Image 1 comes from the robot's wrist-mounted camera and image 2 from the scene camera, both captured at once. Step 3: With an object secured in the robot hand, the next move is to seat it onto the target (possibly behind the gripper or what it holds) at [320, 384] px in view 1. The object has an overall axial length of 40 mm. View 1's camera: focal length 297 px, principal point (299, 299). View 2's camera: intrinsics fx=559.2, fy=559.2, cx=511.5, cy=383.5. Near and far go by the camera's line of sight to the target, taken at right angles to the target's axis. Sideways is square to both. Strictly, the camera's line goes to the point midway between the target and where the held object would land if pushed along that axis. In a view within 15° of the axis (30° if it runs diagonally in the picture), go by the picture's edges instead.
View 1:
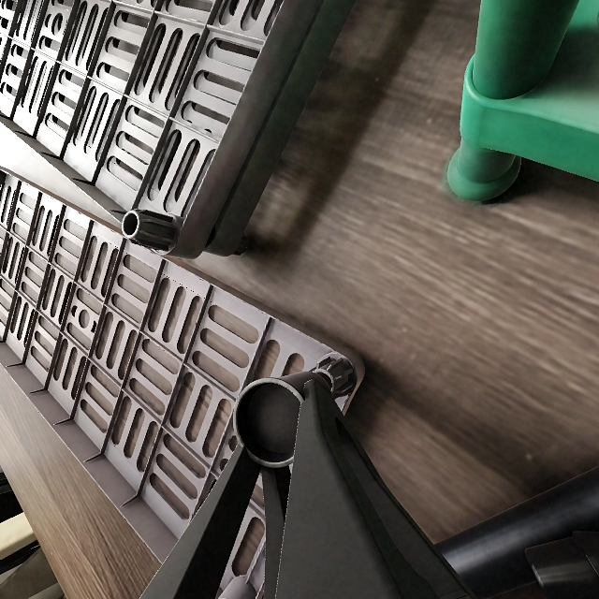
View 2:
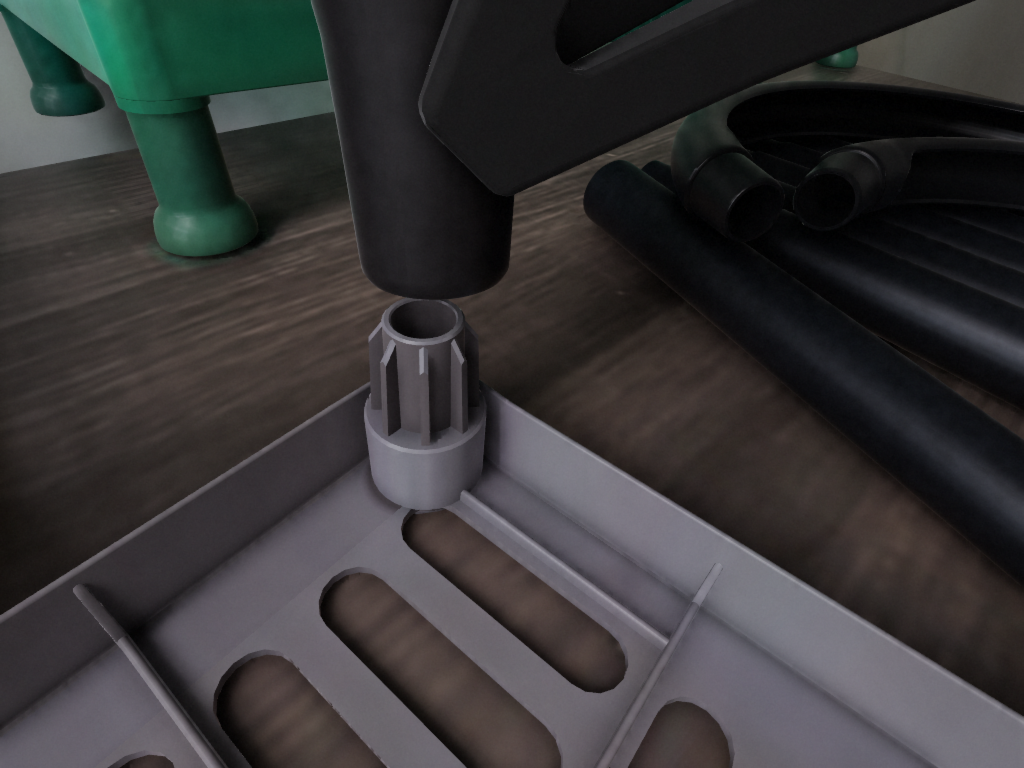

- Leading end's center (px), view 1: (308, 396)
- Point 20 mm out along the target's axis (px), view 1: (302, 394)
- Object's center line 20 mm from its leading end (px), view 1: (292, 407)
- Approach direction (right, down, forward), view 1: [0.45, 0.03, 0.89]
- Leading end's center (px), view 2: (436, 270)
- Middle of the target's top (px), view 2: (423, 317)
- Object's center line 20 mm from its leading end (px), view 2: (430, 132)
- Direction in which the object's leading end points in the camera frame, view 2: [-0.03, 0.82, 0.57]
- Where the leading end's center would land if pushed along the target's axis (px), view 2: (438, 326)
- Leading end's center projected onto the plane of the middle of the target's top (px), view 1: (317, 390)
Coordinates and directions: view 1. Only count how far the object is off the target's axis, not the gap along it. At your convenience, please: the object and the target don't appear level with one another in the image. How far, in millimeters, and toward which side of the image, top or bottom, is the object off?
Toward the bottom, 1.8 mm
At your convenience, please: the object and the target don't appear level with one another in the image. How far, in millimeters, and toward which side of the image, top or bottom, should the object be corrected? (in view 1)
Toward the top, 1.8 mm
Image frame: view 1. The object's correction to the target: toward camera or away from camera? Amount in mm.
Toward camera, 3.2 mm.
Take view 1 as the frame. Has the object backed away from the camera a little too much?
Yes
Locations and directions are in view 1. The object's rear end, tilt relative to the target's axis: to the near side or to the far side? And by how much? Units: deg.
8 degrees to the near side
